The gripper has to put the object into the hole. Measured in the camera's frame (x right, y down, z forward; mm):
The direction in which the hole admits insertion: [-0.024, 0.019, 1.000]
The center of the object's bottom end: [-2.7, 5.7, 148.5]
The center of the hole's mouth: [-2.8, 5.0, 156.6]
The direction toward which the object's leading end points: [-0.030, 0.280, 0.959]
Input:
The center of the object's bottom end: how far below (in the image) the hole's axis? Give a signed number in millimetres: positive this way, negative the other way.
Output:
0.9
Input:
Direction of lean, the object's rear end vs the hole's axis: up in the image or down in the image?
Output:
up
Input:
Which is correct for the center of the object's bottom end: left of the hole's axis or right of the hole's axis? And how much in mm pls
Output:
0.0 mm
